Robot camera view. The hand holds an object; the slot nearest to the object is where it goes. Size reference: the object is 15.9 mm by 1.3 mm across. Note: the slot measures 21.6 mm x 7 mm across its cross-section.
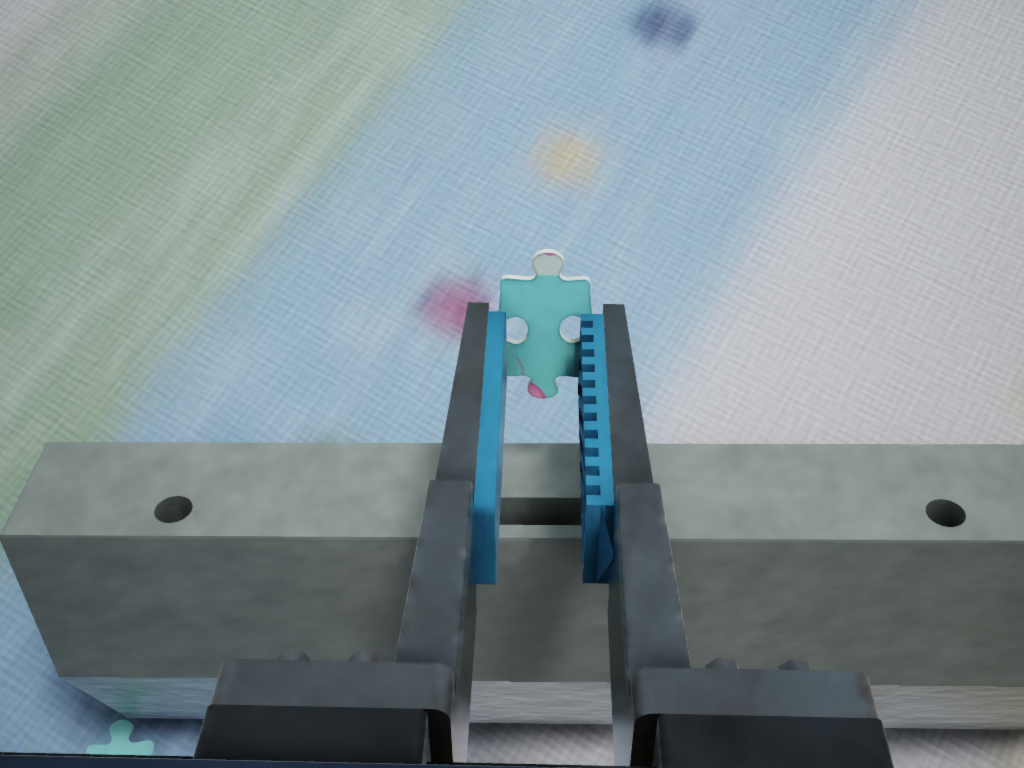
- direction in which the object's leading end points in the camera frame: [0.00, 0.83, 0.56]
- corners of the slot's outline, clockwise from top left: (495, 497), (613, 497), (615, 525), (494, 524)
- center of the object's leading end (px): (542, 396)
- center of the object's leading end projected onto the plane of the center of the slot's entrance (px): (543, 470)
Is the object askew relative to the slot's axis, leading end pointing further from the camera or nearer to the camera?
nearer
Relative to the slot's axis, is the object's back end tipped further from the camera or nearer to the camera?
further
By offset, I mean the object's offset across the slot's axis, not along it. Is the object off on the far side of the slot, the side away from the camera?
Yes
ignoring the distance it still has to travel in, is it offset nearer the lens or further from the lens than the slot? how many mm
further from the lens, 10.6 mm
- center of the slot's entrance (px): (554, 511)
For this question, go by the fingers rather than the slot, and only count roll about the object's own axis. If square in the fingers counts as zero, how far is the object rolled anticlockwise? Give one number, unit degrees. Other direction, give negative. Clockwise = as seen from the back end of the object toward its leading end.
0
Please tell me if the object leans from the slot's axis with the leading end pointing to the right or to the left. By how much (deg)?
left, 1 degree
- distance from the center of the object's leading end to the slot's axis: 10.8 mm
